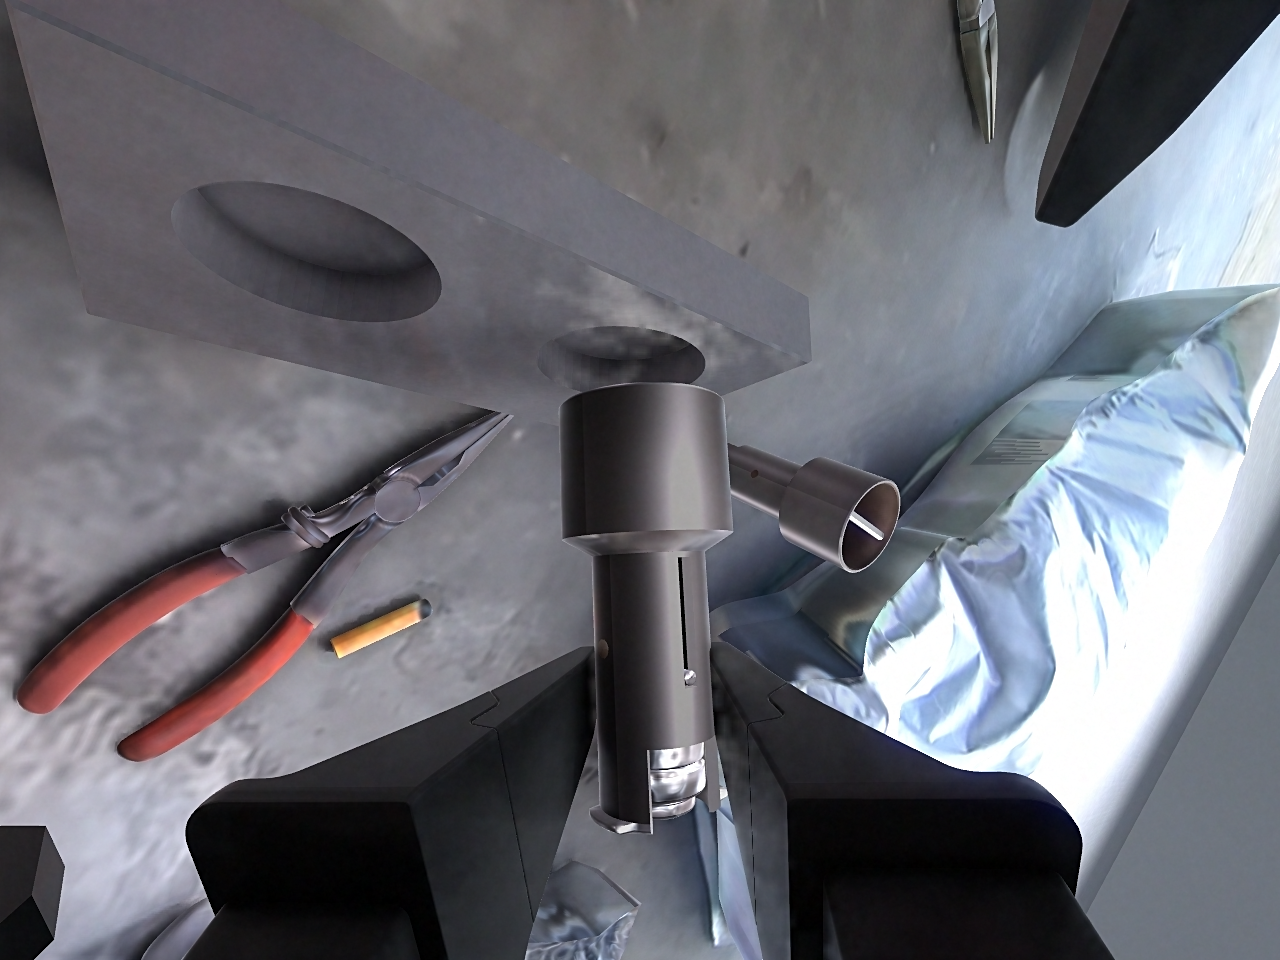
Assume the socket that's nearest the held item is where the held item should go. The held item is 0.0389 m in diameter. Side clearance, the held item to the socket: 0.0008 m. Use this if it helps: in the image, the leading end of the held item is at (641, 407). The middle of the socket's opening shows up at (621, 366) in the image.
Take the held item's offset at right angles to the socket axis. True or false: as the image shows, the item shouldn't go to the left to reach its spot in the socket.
False

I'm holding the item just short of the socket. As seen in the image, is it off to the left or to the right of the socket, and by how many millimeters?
To the right, 5.0 mm

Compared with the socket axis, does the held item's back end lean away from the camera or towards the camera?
away

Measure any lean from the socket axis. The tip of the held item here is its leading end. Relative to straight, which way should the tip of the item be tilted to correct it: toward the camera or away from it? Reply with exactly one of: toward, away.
away

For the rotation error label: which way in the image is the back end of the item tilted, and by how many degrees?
Right, 4°
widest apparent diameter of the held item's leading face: 165 px
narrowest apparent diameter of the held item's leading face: 46 px
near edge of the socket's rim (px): (620, 326)
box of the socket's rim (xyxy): [536, 326, 705, 396]
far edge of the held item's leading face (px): (639, 427)
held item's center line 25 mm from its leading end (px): (646, 512)
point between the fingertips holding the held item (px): (663, 657)
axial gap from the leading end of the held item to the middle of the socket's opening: 1.05 cm
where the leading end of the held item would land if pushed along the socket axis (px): (641, 366)
